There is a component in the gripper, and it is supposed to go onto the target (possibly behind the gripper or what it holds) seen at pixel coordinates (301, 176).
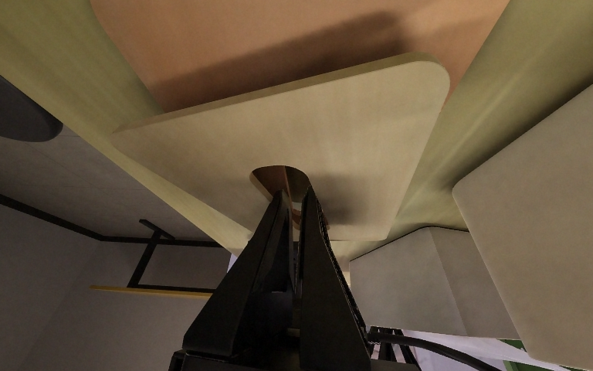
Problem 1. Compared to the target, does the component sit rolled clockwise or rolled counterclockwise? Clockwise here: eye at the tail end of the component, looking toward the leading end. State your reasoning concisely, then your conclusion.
Across its leading end, its midline runs from (224, 208) to (398, 197)
Matched to the target, that would run from (215, 201) to (393, 206)
So it's rolled about 12° counterclockwise
Final answer: Counterclockwise
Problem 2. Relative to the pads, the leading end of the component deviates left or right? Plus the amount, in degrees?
Hard to tell from this view: probably between 15° left and 19° right. A closer look or another angle would help.
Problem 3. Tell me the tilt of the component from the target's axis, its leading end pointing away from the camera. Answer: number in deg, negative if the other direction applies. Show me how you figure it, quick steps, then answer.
Leading end at (300, 203)
10 mm back along its center line: (299, 218)
If it were straight, that would be at (299, 218)
The difference has a component of 0.6 px away from the camera
At about 0.69 px/mm, that's 0.6 / 0.69 = 0.9 mm
Its tail end leans asin(0.9 / 10) = 5° that way, so its leading end points towards the camera
Final answer: -5
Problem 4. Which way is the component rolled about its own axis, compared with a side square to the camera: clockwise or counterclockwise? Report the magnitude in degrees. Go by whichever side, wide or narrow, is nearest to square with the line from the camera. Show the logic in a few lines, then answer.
Across its leading end, its midline runs from (224, 208) to (398, 197)
Square to the camera, that would run from (212, 198) to (389, 209)
So it's rolled about 17° counterclockwise
Final answer: 17° counterclockwise
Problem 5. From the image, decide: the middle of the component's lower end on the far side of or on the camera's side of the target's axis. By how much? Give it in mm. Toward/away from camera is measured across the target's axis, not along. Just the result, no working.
12.2 mm to the far side
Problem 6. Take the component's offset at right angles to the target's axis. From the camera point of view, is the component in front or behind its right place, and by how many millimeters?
Behind, 12.2 mm
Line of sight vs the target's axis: 53°
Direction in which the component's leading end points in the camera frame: [0.07, -0.87, 0.49]
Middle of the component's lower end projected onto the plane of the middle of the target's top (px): (300, 187)
